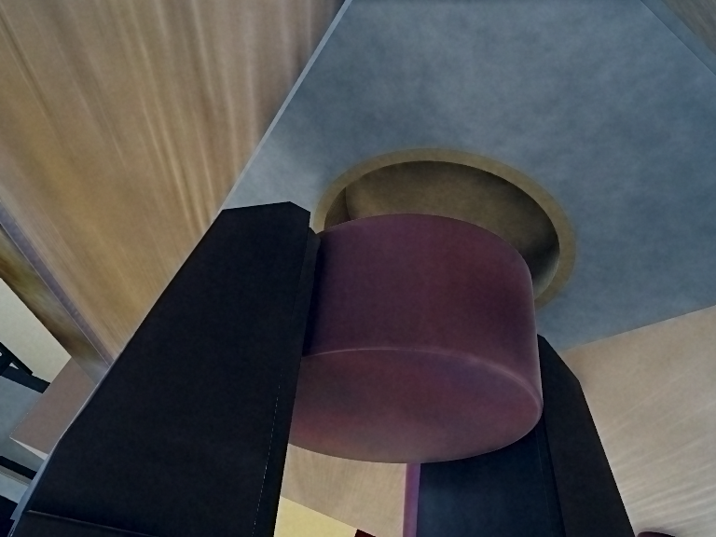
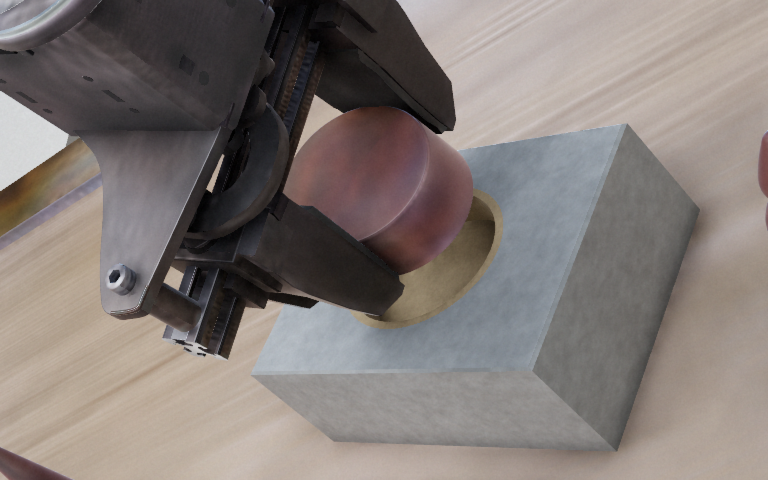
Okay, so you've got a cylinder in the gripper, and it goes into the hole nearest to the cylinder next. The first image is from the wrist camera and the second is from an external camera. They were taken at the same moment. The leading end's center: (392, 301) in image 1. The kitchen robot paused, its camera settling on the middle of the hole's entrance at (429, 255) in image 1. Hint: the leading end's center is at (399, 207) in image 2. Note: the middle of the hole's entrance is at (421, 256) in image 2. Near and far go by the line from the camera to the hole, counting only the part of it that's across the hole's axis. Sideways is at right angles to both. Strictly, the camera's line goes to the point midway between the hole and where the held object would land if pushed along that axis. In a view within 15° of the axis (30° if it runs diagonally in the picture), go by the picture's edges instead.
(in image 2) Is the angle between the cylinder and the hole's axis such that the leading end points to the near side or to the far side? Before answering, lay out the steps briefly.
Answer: Leading end at (399, 207)
10 mm back along its center line: (372, 189)
If it were straight, that would be at (372, 181)
The difference has a component of 4.9 px to the near side
At about 2.33 px/mm, that's 4.9 / 2.33 = 2.1 mm
Its rear end leans asin(2.1 / 10) = 12° that way, so its leading end points to the far side
So: Far side
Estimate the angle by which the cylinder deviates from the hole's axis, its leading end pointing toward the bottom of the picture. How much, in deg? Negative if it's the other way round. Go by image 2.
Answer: -6
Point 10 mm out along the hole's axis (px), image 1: (411, 303)
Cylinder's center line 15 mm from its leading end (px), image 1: (383, 400)
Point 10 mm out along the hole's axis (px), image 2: (394, 231)
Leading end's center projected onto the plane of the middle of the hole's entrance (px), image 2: (434, 241)
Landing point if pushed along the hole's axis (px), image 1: (418, 236)
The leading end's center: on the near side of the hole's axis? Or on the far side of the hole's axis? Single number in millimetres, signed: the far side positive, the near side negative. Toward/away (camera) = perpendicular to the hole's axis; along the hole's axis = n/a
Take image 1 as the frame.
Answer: -3.6
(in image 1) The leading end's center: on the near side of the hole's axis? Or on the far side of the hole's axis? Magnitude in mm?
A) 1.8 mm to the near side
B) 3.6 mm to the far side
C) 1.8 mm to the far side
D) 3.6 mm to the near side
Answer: D
